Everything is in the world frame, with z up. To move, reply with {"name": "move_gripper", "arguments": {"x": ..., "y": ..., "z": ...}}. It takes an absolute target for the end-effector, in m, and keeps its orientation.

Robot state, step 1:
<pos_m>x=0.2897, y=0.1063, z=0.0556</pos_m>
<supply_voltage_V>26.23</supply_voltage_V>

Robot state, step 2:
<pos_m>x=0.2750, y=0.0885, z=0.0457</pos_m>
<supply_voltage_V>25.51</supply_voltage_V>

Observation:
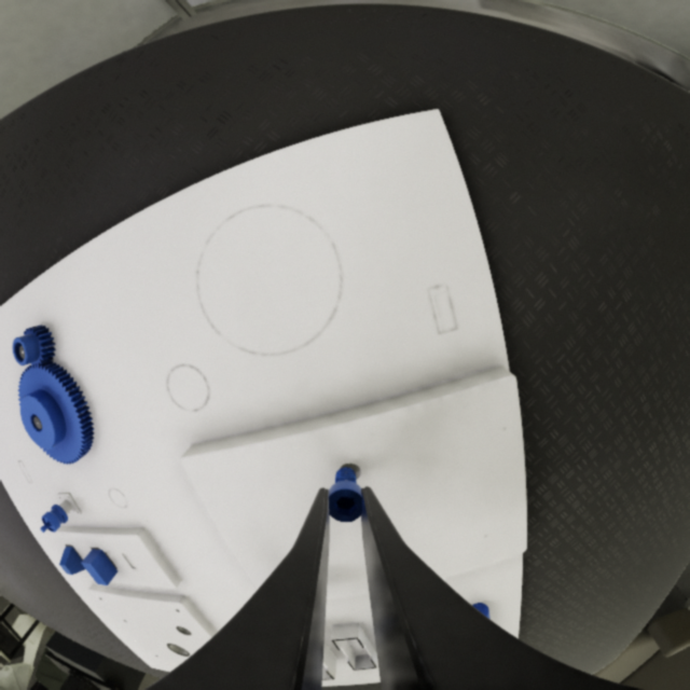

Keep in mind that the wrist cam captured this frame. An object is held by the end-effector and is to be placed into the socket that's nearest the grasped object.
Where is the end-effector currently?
x=0.2750, y=0.0885, z=0.0457
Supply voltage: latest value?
25.51 V
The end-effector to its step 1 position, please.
{"name": "move_gripper", "arguments": {"x": 0.2897, "y": 0.1063, "z": 0.0556}}
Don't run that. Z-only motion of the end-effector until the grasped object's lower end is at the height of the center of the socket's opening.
{"name": "move_gripper", "arguments": {"x": 0.2750, "y": 0.0885, "z": 0.0418}}
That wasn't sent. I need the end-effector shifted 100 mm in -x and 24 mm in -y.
{"name": "move_gripper", "arguments": {"x": 0.1750, "y": 0.0645, "z": 0.0457}}
